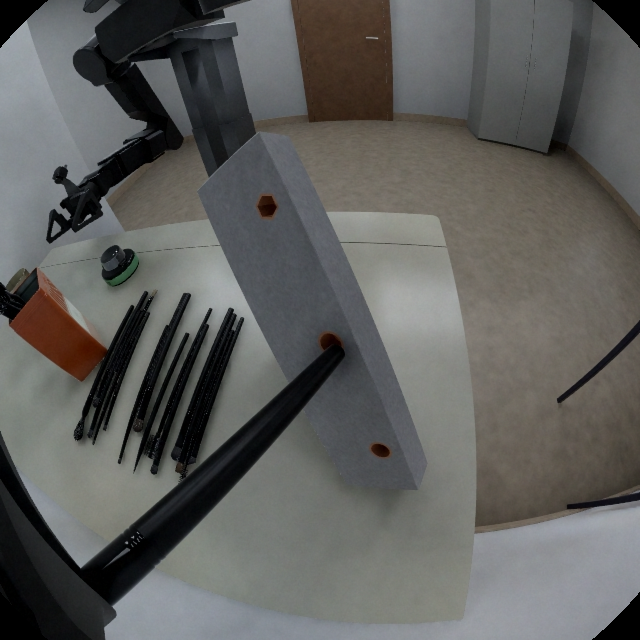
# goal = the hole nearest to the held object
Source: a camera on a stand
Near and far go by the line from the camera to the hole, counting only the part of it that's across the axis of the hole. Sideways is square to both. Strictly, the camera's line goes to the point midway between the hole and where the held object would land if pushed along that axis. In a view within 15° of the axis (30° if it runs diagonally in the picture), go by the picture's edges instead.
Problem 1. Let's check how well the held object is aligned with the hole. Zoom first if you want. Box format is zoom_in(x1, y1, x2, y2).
zoom_in(300, 310, 400, 410)
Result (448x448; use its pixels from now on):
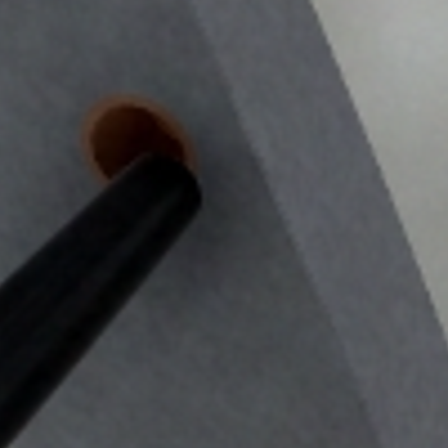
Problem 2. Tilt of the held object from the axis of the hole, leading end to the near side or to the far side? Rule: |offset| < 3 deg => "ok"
ok
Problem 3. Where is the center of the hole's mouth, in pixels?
(138, 153)
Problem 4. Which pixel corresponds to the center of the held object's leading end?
(168, 185)
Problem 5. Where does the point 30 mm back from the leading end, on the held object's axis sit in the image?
(19, 344)
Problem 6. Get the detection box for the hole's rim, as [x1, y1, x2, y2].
[91, 104, 186, 200]
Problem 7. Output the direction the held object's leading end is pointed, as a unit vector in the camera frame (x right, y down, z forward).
[0.49, -0.41, 0.77]
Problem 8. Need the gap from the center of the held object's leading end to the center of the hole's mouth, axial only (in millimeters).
1.0 mm
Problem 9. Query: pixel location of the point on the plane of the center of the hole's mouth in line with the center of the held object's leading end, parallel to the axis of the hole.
(171, 181)
